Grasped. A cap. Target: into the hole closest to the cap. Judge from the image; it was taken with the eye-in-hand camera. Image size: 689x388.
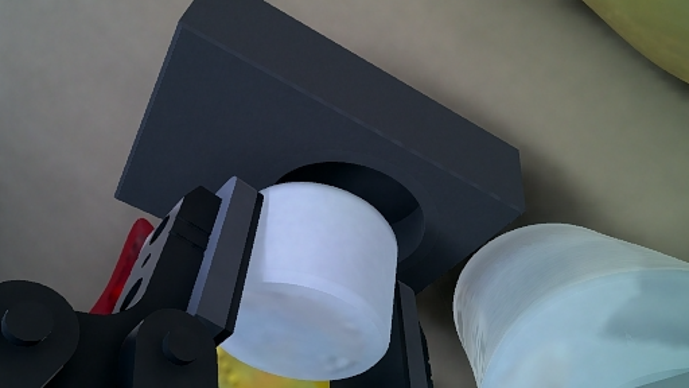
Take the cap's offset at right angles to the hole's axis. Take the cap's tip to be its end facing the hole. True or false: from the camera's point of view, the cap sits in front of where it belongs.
True
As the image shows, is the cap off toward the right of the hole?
No
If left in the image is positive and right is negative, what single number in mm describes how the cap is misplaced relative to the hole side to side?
+5.6 mm
